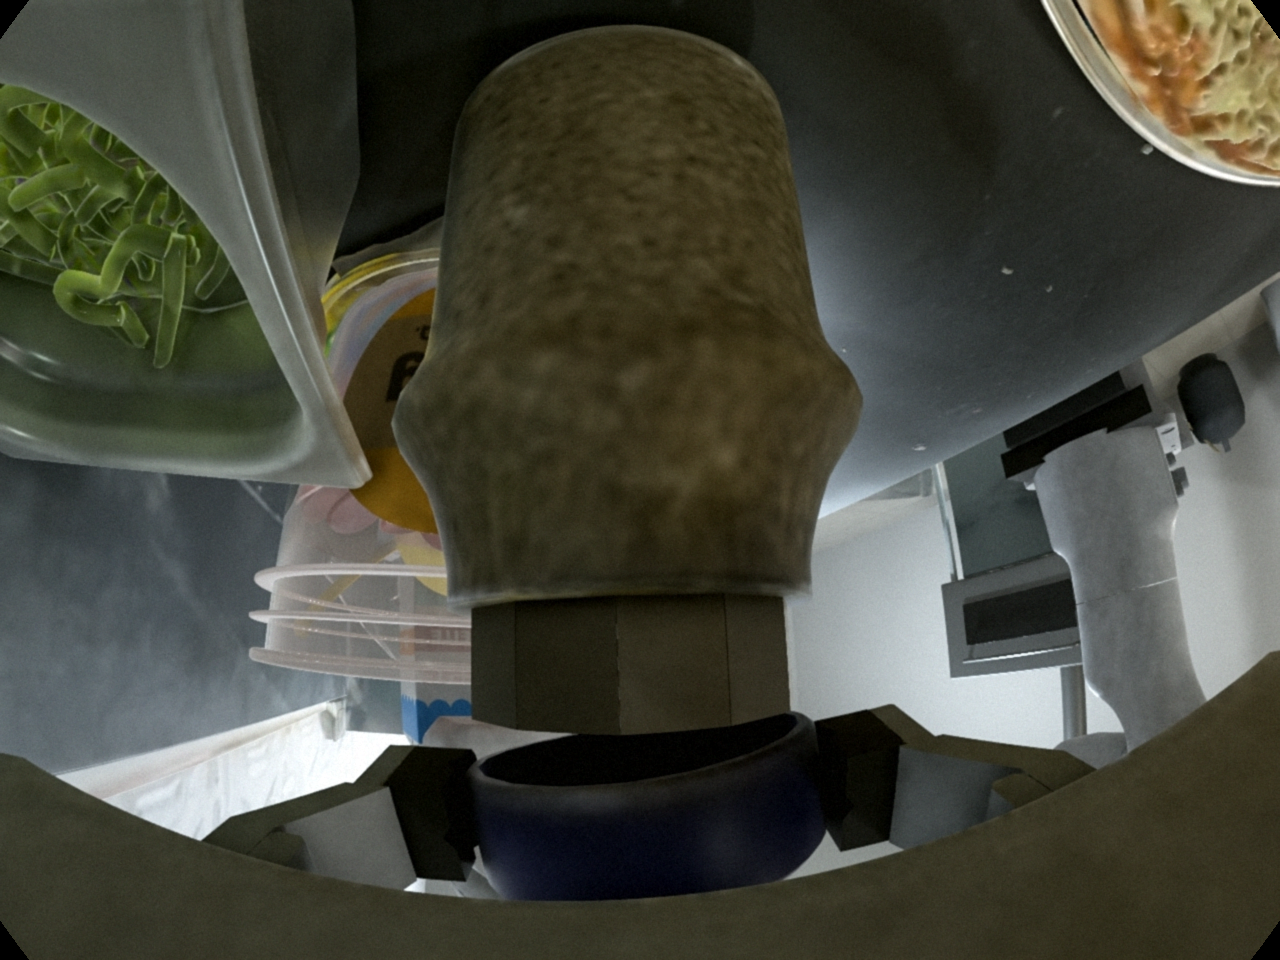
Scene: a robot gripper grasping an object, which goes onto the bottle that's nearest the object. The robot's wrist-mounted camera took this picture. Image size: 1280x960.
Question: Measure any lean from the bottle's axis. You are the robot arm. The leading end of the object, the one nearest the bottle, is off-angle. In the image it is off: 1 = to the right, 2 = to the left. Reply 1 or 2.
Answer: 2
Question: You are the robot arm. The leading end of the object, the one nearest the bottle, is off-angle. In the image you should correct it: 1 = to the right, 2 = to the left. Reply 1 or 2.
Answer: 1
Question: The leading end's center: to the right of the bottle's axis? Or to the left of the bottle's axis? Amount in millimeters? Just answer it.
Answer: right, 0.5 mm
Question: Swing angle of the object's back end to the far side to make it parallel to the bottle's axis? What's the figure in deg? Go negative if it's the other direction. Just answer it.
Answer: -1
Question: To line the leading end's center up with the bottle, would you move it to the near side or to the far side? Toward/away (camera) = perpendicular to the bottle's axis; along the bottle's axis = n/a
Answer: near side
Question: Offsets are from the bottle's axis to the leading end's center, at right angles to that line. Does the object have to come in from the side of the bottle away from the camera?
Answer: Yes
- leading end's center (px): (638, 744)
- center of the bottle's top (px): (634, 713)
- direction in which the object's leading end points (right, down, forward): [-0.15, -0.94, 0.31]
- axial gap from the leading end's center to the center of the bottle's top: 5.7 mm
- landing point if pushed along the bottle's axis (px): (637, 711)
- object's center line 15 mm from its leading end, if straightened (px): (641, 828)
